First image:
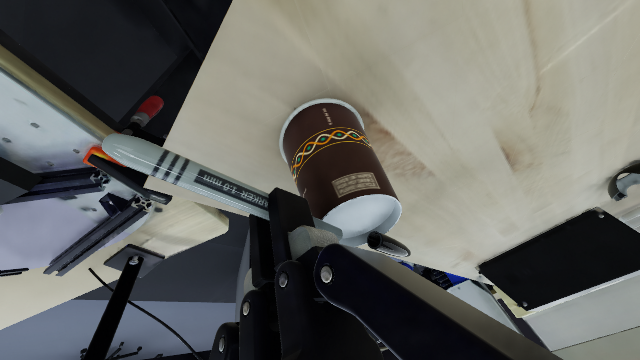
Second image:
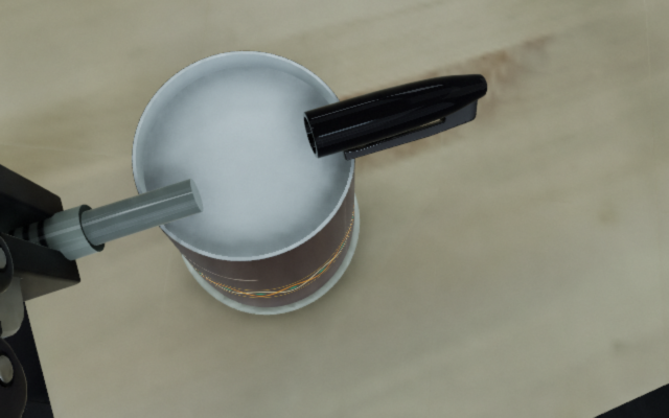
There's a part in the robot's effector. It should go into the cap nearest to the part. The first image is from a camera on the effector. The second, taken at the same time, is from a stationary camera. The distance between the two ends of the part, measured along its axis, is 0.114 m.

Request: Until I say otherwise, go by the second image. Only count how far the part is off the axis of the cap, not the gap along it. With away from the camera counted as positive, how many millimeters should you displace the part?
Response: 3 mm
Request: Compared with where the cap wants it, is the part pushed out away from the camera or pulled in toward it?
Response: Pulled in
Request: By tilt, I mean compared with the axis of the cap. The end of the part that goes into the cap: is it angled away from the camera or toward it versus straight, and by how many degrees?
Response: Toward the camera, 3°
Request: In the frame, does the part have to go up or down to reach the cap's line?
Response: It has to go up in the frame.
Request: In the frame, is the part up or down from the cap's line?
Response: It's down from the line in the frame.
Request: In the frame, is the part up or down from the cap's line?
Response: It's down from the line in the frame.
